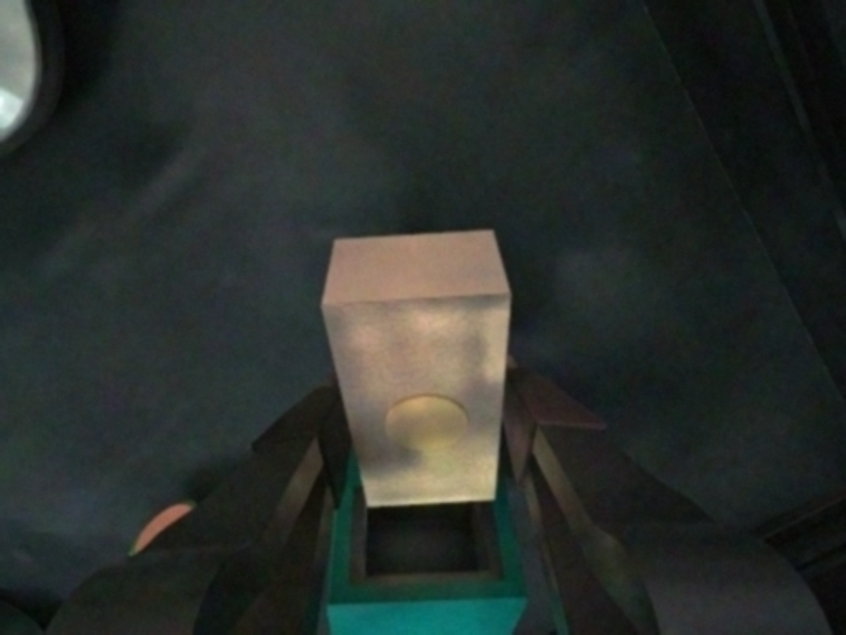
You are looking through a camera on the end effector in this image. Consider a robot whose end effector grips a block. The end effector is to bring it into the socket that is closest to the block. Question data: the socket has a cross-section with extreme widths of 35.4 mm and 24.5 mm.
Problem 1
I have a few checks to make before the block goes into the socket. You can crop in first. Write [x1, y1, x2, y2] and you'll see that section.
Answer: [130, 160, 600, 630]
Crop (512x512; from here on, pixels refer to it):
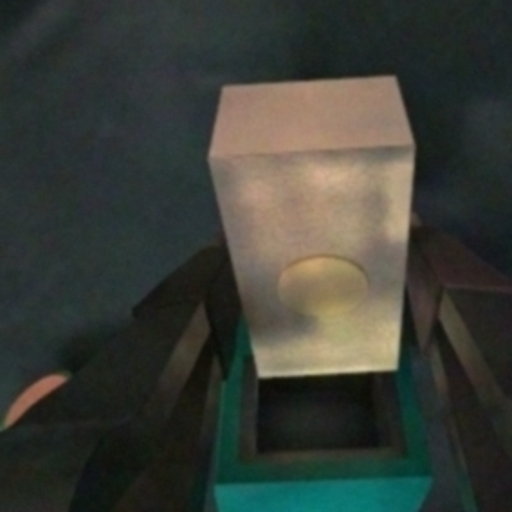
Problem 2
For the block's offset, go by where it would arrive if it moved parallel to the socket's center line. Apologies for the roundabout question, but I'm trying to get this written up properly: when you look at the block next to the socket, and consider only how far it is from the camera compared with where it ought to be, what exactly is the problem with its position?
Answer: It's too far from the camera
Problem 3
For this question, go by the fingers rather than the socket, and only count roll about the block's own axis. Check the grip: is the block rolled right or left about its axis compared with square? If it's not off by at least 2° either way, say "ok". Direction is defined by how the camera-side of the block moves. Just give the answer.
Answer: ok
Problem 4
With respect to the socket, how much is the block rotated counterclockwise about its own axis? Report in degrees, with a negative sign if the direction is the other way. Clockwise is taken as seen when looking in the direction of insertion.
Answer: -1
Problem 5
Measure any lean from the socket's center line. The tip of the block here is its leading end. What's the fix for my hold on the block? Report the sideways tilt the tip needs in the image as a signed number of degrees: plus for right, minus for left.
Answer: -6°
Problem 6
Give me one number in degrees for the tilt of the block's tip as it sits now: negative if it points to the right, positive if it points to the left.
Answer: -6°
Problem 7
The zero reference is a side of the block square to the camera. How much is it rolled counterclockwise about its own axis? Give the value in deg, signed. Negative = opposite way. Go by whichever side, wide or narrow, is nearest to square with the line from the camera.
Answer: -1
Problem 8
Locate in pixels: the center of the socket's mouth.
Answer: [320, 402]
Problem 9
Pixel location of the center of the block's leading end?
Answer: [326, 333]
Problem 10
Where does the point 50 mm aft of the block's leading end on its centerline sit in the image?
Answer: [316, 192]
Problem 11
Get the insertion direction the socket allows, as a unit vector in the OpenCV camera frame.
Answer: [-0.06, 0.76, 0.65]
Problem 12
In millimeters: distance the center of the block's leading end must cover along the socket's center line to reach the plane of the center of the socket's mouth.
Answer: 17.9 mm
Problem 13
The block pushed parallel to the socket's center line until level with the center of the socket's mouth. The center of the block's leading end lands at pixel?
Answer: [322, 368]
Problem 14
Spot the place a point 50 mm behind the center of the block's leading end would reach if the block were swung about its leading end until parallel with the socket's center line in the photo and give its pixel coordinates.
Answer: [342, 194]
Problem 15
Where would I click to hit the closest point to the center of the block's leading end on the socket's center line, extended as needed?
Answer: [324, 368]
